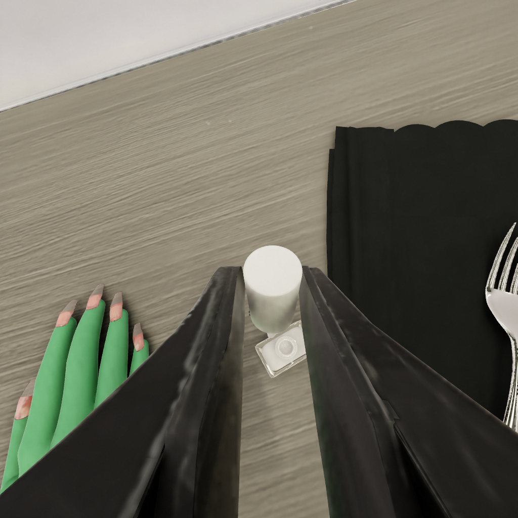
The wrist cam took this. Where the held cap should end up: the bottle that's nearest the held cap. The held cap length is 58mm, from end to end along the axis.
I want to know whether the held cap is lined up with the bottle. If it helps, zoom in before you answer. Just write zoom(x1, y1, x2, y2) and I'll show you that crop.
zoom(220, 280, 320, 380)
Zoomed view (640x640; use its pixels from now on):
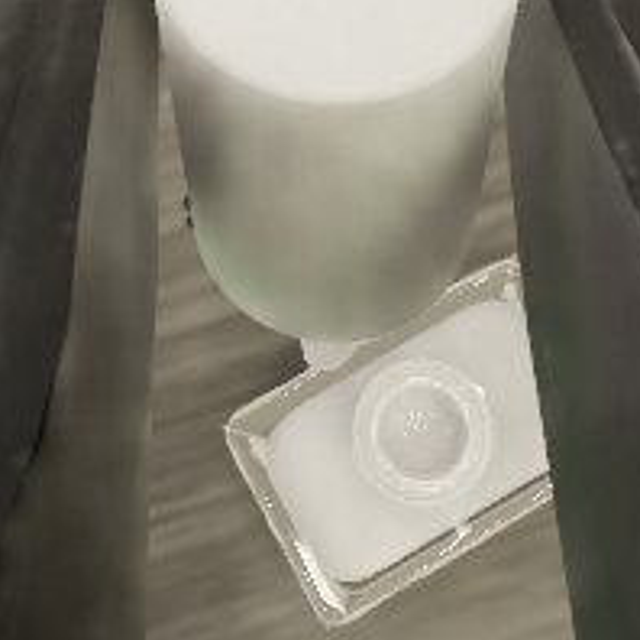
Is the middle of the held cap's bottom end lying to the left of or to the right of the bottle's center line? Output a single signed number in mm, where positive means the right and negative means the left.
-5.9
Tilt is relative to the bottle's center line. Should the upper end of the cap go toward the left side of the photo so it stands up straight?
Yes
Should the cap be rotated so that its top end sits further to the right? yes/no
no
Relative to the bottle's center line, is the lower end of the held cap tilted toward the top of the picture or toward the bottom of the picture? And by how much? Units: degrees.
13° down
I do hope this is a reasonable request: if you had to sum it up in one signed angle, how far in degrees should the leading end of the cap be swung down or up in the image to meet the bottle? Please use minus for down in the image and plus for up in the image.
+13°
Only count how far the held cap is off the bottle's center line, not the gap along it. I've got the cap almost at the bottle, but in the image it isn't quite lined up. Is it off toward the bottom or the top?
top
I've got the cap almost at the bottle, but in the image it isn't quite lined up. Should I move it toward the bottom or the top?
bottom
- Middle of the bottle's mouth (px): (422, 431)
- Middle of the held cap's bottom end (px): (330, 354)
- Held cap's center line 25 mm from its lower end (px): (332, 218)
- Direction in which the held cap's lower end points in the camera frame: [0.04, 0.55, 0.84]
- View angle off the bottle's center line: 2°
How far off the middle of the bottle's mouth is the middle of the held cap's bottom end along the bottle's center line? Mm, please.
Can't tell exactly from nearly end-on: about 22 to 39 mm. A look from the side would help.
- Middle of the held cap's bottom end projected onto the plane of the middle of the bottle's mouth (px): (349, 377)
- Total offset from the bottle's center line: 7.3 mm
